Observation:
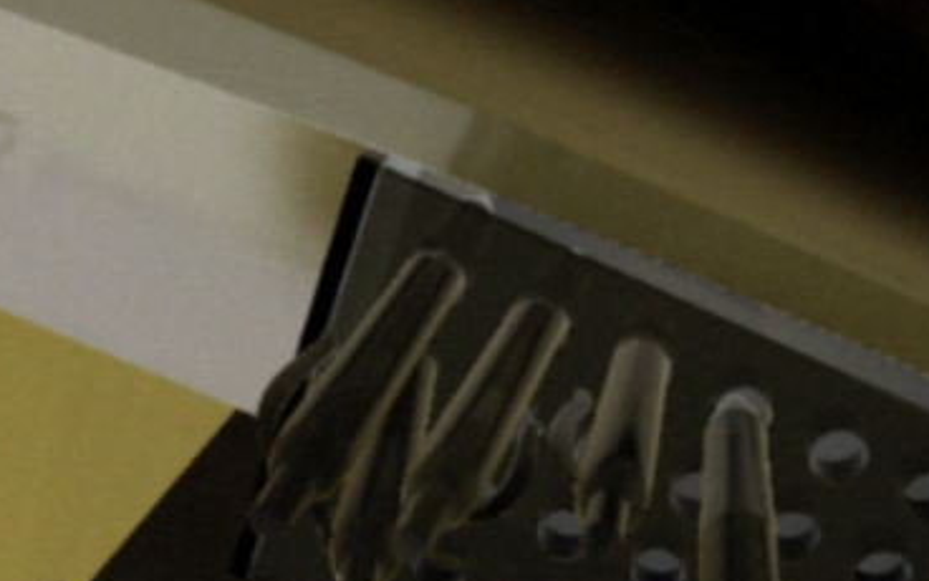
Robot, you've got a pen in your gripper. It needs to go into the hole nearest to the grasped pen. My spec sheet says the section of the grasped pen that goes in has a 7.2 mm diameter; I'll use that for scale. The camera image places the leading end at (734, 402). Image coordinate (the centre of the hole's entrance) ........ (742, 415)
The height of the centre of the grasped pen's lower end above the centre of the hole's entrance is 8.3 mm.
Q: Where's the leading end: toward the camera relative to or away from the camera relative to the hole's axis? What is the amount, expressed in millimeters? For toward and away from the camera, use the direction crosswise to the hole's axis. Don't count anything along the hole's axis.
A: Toward, 6.1 mm

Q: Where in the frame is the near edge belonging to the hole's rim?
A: (740, 387)

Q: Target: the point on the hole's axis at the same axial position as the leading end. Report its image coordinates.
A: (743, 432)

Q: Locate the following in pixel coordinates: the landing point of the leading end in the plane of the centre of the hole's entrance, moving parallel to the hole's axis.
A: (733, 385)

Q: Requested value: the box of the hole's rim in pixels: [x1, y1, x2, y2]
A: [713, 388, 771, 441]

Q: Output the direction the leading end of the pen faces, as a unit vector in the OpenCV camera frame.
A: [0.07, -0.49, 0.87]
